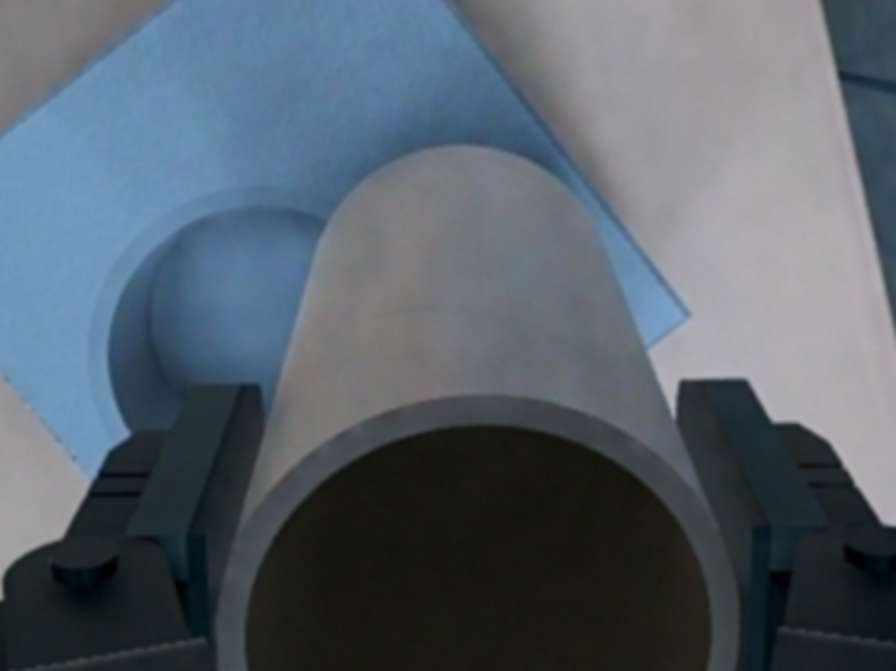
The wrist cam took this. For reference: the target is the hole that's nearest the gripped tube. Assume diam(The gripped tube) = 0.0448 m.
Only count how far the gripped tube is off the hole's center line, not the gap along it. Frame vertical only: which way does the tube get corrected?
Toward the bottom
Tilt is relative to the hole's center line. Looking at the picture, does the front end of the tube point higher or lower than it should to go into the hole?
higher
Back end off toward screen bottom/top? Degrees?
Toward screen bottom, 8.5°
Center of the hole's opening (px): [262, 358]
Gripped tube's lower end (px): [461, 291]
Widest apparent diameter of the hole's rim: 308 px
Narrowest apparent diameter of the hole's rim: 299 px
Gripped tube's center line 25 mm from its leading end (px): [464, 349]
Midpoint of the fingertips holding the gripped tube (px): [472, 484]
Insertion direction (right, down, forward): [-0.05, -0.10, 0.99]
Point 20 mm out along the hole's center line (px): [245, 387]
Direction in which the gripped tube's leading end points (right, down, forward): [-0.05, -0.25, 0.97]
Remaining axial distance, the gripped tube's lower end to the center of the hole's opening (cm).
Unclear when looking along the axis: roughly 0.00 to 1.30 cm. A look from the side would help.
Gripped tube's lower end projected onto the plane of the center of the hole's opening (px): [461, 286]
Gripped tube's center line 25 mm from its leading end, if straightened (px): [464, 322]
